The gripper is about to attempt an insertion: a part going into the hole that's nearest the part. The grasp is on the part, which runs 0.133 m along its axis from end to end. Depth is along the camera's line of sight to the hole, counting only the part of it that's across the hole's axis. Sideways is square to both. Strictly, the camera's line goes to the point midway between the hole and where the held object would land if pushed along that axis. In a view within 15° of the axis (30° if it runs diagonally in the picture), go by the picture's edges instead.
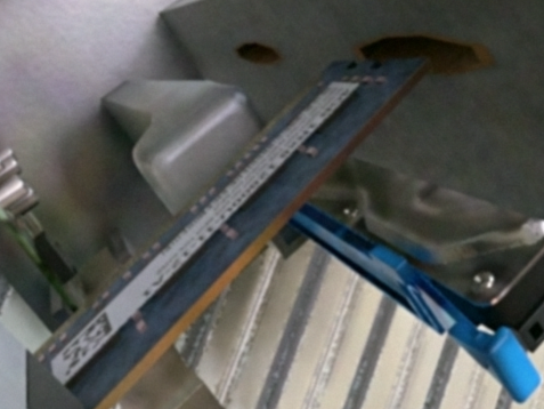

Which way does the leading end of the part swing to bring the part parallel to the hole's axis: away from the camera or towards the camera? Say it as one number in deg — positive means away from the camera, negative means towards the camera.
-1
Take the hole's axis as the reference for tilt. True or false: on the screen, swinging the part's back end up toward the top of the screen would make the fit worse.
False
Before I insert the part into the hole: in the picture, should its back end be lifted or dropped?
Lifted
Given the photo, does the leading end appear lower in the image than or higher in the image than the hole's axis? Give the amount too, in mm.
2.3 mm higher
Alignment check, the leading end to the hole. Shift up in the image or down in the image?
down
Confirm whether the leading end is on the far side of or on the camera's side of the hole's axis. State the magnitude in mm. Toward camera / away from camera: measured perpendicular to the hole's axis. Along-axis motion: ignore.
2.4 mm to the far side
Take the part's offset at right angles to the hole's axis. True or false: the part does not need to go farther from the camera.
True
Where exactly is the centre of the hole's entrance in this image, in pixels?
(410, 53)
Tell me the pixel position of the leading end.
(377, 62)
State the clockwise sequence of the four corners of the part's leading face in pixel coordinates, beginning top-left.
(332, 60), (429, 57), (434, 65), (337, 66)
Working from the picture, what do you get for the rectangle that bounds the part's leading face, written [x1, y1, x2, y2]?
[332, 57, 434, 66]
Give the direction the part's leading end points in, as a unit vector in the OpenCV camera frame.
[0.69, -0.64, 0.34]
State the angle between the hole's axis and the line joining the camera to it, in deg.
65
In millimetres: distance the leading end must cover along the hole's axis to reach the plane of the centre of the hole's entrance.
4.3 mm
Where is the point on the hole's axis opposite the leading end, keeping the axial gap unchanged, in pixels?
(391, 70)
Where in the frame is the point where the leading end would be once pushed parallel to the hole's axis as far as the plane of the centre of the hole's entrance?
(396, 46)
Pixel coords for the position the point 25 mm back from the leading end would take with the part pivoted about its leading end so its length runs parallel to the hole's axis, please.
(254, 163)
